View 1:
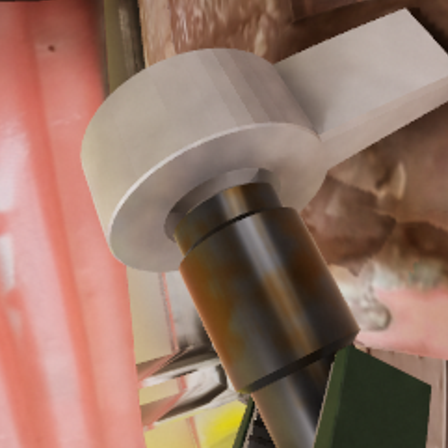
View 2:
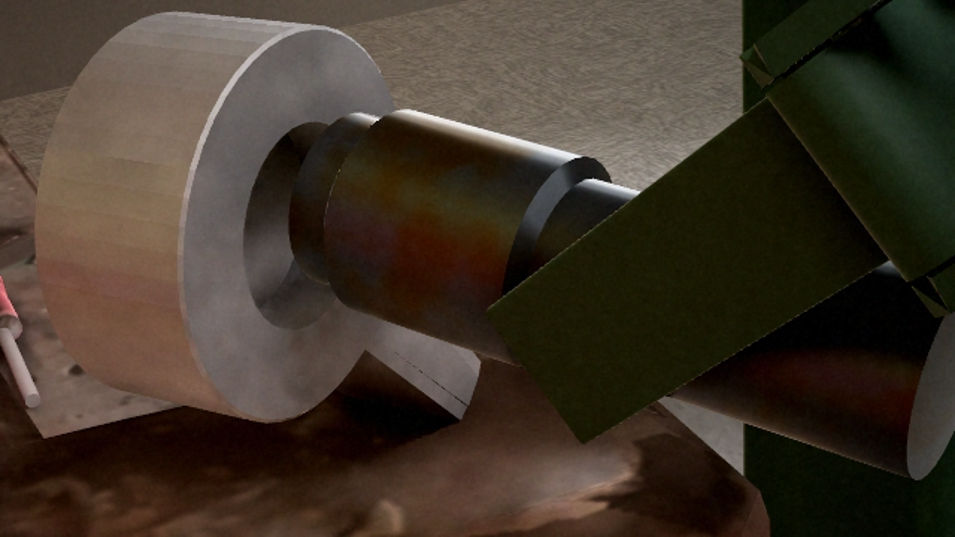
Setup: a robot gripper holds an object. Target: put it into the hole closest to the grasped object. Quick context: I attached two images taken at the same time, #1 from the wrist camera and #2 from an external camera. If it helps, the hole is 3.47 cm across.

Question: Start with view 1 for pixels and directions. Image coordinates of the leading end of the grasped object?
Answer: (221, 207)
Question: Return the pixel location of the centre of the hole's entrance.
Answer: (223, 209)
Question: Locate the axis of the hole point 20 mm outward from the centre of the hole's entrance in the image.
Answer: (253, 270)
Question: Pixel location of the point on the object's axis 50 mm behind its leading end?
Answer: (309, 383)
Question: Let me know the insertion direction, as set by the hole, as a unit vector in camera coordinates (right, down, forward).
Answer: [-0.41, -0.85, 0.33]
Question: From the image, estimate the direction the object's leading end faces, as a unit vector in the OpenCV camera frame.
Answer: [-0.44, -0.88, 0.21]
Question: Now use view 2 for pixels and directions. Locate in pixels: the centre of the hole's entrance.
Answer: (305, 226)
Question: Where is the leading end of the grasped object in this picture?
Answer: (334, 195)
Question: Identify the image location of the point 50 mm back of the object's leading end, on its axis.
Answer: (595, 274)
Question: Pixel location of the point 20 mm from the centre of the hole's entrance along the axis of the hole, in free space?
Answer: (409, 243)
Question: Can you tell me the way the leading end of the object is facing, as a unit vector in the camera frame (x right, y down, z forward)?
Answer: [-0.83, -0.26, 0.49]
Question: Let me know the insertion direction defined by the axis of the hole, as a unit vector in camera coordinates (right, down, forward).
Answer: [-0.88, -0.15, 0.45]
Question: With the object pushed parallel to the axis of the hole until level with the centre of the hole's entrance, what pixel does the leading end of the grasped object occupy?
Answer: (320, 193)
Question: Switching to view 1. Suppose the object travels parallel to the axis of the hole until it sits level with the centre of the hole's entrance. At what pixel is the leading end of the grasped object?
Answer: (217, 199)
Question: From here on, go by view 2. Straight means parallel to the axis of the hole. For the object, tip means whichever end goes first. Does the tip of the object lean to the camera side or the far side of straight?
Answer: It leans to the far side, by 3°.
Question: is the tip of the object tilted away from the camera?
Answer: yes
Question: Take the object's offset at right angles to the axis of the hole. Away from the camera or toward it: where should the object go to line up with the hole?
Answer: Toward it
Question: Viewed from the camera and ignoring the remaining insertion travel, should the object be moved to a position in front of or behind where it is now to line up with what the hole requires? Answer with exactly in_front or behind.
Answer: in_front
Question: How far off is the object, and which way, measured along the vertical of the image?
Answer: 5.9 mm toward the top
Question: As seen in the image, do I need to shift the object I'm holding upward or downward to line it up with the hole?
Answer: downward
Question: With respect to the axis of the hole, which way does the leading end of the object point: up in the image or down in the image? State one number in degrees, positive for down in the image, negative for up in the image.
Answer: -7
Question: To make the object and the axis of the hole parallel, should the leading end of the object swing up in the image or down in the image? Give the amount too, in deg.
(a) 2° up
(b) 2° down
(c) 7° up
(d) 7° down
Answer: d
